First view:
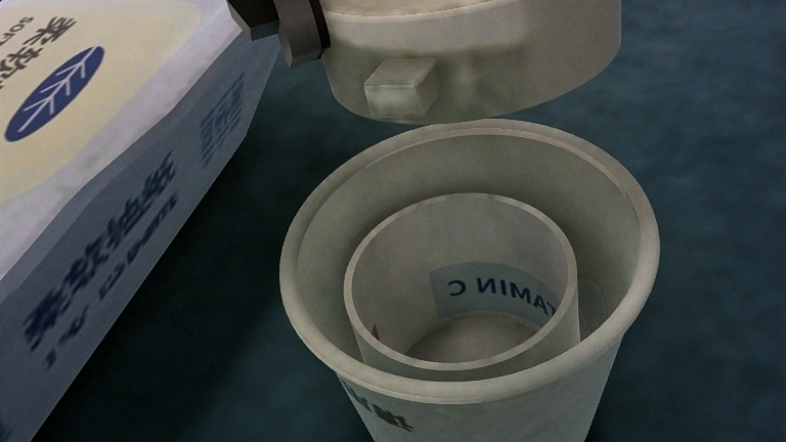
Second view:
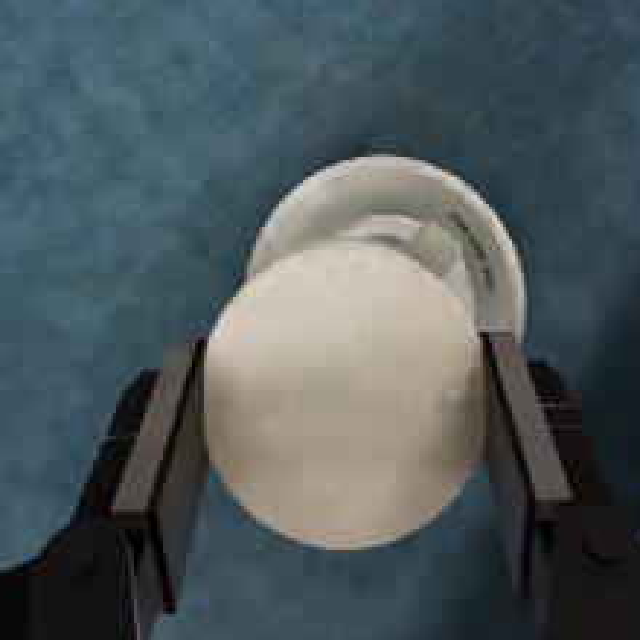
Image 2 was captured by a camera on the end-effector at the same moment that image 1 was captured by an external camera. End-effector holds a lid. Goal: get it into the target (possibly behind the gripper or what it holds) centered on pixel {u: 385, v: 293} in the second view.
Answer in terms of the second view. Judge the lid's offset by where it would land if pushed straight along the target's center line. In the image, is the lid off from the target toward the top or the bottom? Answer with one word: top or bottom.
bottom
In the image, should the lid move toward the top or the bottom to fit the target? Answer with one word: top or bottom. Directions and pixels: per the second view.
top
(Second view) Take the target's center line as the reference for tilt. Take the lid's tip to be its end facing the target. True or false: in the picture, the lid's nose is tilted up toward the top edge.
True
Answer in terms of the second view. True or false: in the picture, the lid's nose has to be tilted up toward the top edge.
False
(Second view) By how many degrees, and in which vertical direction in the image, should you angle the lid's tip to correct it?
12° down
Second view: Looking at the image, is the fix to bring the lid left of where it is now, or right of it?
The fix is to bring it right.
